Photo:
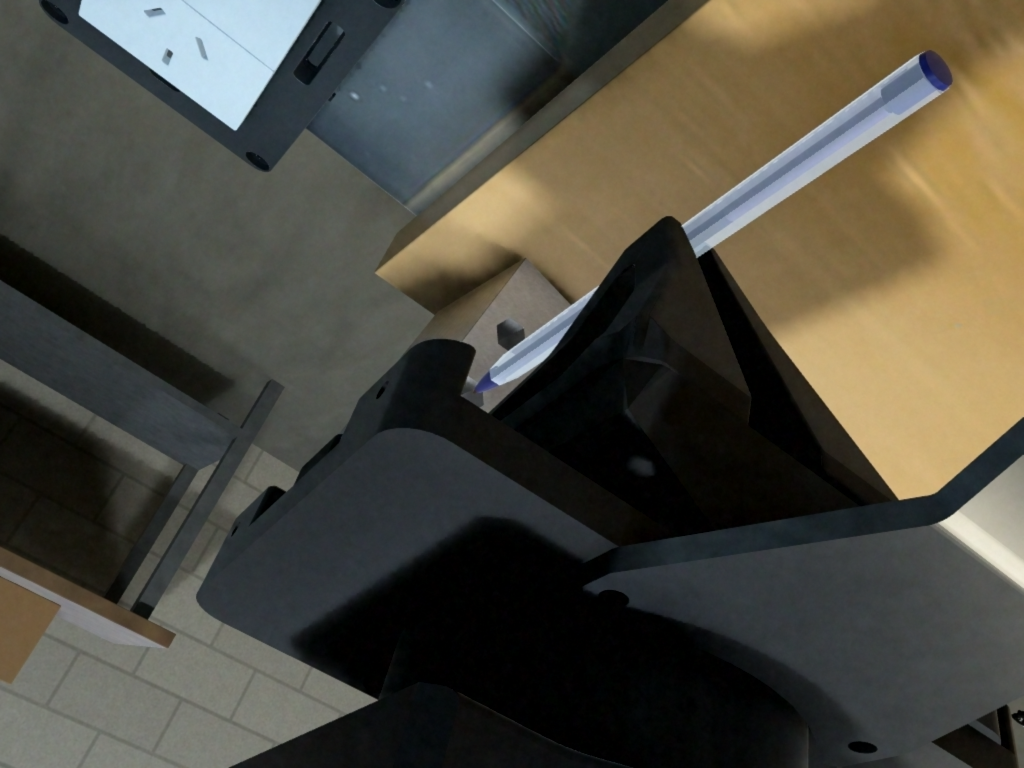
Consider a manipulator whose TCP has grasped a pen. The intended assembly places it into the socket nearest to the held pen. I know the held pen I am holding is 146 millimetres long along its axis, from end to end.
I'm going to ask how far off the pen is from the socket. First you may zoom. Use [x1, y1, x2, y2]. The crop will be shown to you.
[400, 300, 550, 450]
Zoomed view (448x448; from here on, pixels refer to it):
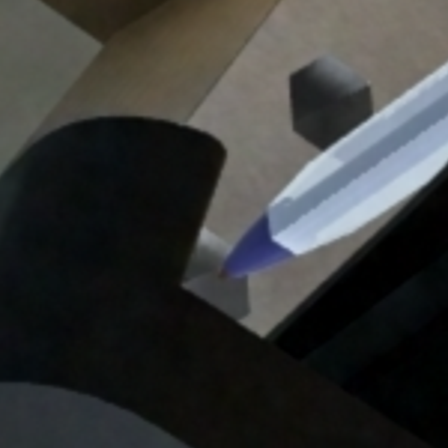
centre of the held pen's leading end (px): x=221, y=275
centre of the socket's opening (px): x=203, y=282
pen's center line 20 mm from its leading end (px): x=333, y=196
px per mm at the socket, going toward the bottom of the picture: 10.3
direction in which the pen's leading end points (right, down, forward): [-0.53, 0.35, 0.77]
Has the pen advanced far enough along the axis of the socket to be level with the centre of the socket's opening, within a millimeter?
no
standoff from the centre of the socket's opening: 6.7 mm
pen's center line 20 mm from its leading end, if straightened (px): x=336, y=225
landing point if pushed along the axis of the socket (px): x=185, y=290
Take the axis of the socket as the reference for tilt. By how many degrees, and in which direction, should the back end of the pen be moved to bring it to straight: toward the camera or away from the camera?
3°, toward the camera
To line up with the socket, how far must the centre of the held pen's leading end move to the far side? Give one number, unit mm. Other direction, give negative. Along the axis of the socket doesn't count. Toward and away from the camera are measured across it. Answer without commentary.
+2.2
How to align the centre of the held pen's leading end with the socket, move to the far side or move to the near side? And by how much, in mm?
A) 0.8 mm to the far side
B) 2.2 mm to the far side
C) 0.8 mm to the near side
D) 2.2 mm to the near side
B
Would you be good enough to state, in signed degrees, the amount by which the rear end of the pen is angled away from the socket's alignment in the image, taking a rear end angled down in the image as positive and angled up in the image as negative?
-7°
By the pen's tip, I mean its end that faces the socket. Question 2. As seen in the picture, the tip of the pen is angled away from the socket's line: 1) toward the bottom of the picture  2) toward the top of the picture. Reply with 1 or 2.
1
